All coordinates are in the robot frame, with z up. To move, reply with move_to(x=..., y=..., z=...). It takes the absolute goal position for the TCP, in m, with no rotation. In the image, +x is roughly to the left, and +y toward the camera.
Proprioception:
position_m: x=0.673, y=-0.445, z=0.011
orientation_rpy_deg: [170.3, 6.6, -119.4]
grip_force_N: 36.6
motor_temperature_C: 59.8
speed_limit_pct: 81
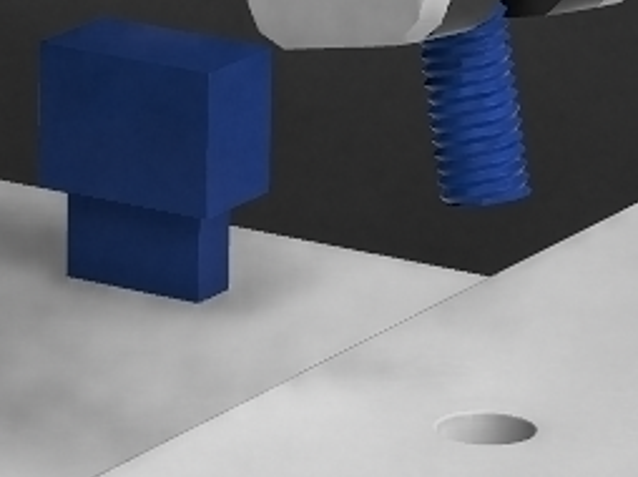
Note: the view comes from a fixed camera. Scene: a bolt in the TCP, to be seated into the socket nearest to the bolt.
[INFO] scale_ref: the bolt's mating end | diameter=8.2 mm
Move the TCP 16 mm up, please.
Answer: move_to(x=0.673, y=-0.445, z=0.027)
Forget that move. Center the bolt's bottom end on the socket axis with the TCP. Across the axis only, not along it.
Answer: move_to(x=0.672, y=-0.445, z=0.011)
